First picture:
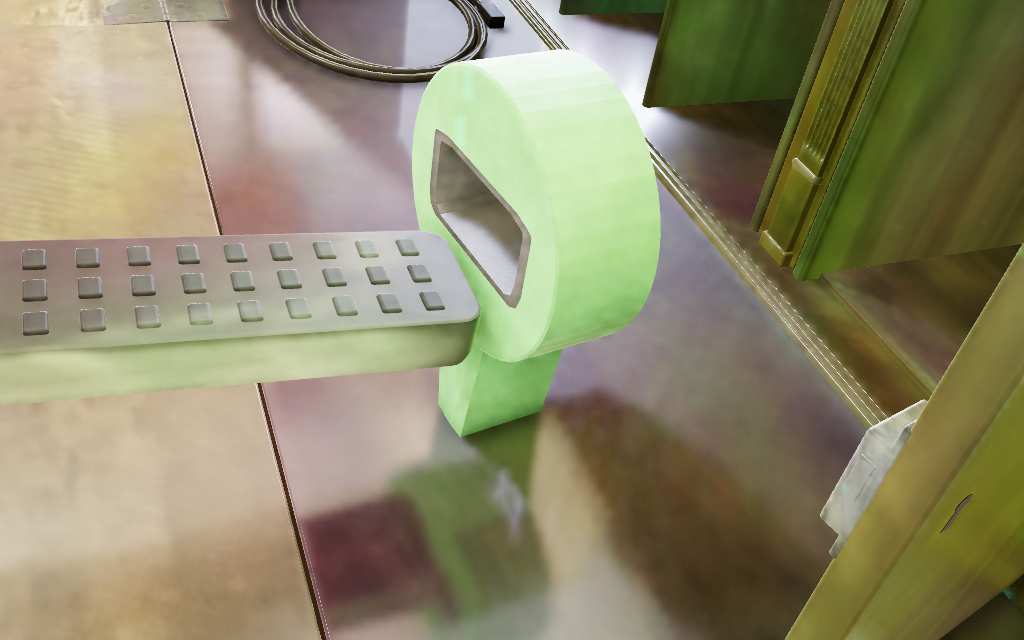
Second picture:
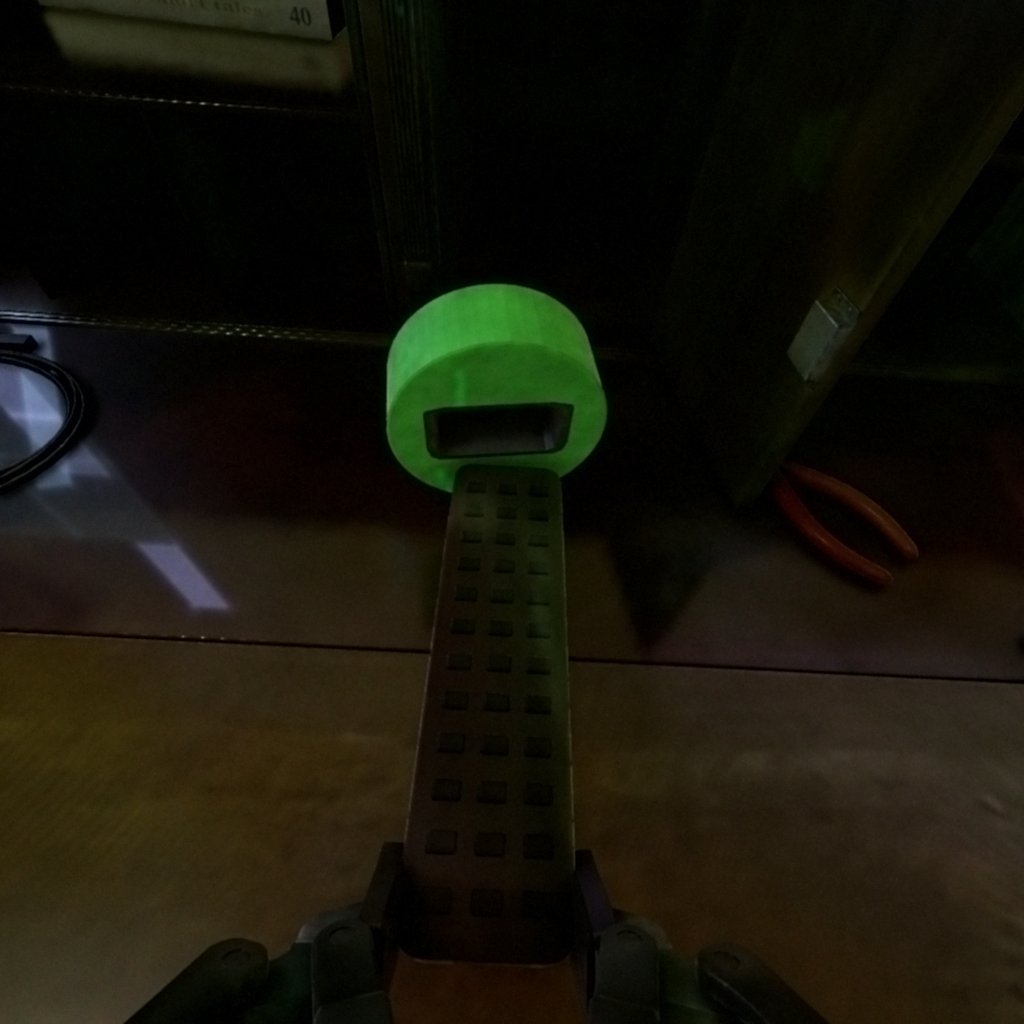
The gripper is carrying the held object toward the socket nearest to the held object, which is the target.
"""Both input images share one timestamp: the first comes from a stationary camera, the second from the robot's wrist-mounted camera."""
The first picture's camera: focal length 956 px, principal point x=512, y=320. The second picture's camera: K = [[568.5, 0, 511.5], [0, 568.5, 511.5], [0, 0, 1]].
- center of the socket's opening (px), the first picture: x=475, y=216
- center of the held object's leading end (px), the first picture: x=459, y=295
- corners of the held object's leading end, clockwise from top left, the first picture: x=445, y=234, x=486, y=312, x=473, y=359, x=435, y=279
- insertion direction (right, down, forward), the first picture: [0.86, -0.23, 0.45]
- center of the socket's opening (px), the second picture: x=498, y=431
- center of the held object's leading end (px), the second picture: x=507, y=479
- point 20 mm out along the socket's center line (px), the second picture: x=503, y=469
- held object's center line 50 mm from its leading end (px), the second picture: x=502, y=571
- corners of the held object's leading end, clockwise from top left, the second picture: x=463, y=461, x=553, y=467, x=549, y=495, x=463, y=490
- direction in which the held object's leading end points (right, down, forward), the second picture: [0.03, -0.76, 0.65]
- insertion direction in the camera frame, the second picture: [-0.12, -0.82, 0.57]
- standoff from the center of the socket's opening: 4.7 mm
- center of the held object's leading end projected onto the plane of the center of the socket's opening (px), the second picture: x=506, y=471
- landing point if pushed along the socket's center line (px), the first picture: x=472, y=292
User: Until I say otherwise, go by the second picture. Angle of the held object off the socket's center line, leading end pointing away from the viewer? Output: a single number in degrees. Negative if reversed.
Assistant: 7
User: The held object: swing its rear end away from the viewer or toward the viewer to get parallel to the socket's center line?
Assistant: away
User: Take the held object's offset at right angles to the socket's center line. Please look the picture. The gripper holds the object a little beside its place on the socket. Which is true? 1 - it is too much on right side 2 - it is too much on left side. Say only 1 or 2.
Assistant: 1
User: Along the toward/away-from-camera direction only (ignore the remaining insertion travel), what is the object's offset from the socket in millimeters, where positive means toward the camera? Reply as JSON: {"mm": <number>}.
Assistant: {"mm": -26.4}
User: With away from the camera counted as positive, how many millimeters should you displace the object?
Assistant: -26.4 mm
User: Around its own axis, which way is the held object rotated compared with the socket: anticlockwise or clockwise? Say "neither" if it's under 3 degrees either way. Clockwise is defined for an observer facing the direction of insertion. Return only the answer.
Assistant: neither
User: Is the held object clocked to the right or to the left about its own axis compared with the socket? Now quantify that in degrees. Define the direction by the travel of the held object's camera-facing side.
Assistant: right, 1 degree
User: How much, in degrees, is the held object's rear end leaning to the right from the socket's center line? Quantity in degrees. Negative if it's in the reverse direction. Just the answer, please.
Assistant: -8
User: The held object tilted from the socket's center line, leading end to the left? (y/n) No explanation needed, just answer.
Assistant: no
